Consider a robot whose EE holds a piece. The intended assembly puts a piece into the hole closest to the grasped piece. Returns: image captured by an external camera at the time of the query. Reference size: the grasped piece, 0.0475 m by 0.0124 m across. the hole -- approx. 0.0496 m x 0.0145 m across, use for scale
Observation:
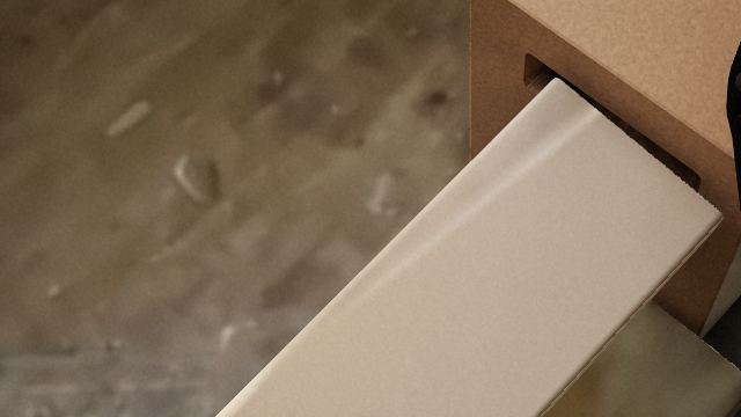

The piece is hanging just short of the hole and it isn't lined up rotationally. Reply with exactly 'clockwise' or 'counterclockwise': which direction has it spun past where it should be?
clockwise
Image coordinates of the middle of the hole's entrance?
(607, 128)
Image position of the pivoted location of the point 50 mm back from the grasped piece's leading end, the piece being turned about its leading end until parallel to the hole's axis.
(481, 309)
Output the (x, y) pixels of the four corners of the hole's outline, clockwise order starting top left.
(525, 50), (702, 177), (691, 208), (523, 85)
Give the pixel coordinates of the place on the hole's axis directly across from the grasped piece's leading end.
(599, 137)
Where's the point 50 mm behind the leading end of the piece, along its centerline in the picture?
(480, 313)
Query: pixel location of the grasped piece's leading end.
(633, 154)
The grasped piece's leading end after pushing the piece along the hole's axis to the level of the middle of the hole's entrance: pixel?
(642, 145)
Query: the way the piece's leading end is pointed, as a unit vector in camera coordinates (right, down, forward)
[0.69, -0.68, 0.23]
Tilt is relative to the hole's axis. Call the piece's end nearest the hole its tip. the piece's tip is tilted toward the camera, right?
yes
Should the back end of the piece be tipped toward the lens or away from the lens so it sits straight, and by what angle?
Toward the lens, 4°
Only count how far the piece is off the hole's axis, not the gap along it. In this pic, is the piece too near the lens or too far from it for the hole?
Too near
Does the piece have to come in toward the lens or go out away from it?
out
